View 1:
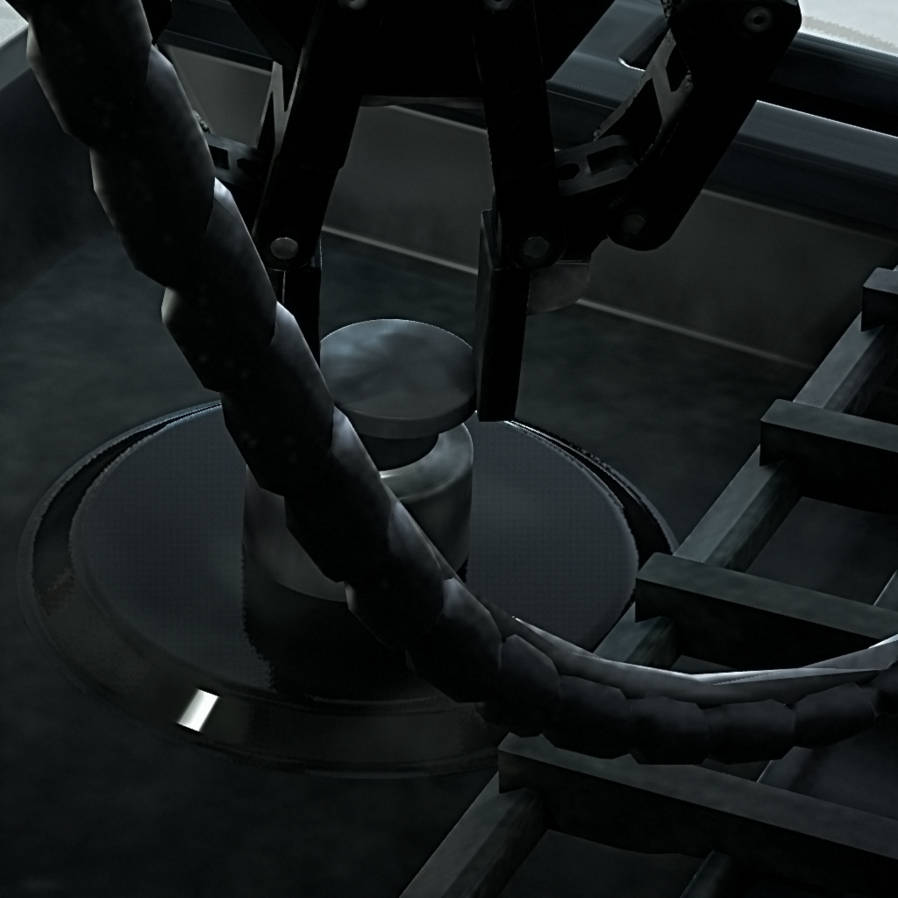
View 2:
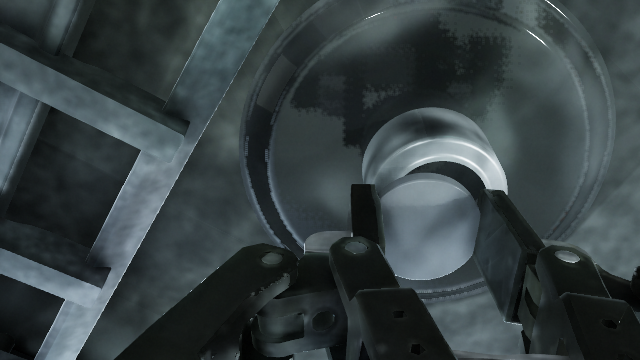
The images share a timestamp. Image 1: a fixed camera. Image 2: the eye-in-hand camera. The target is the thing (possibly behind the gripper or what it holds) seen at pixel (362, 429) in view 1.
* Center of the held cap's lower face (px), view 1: x=394, y=390
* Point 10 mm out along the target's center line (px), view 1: x=364, y=386
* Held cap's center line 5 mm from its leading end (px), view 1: x=395, y=369
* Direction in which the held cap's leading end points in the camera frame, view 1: [-0.06, 0.81, 0.59]
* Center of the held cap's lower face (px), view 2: x=421, y=223
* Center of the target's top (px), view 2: x=438, y=204
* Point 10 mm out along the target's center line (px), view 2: x=443, y=221
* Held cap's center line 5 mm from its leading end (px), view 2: x=423, y=231
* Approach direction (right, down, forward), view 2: [0.03, -0.47, 0.88]
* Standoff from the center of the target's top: 8 mm
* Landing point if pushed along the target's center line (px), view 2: x=417, y=210
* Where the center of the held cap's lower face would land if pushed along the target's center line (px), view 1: x=392, y=423
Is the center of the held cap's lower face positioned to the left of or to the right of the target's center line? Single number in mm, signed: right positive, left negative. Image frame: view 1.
6
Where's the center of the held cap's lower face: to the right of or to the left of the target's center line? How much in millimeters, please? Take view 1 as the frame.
6 mm right
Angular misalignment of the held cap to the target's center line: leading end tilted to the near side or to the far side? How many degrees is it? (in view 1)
4 degrees to the far side
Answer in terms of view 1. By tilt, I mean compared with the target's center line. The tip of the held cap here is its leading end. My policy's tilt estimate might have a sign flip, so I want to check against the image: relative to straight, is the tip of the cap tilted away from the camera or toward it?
The tip is tilted away from the camera.
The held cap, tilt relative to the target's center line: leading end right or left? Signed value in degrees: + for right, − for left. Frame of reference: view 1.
0
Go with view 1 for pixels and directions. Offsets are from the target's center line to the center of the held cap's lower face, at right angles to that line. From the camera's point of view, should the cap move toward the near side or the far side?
Toward the near side.
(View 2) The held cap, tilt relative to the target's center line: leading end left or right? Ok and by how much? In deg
2 degrees left
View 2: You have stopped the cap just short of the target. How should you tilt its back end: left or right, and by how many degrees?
Left, 2°
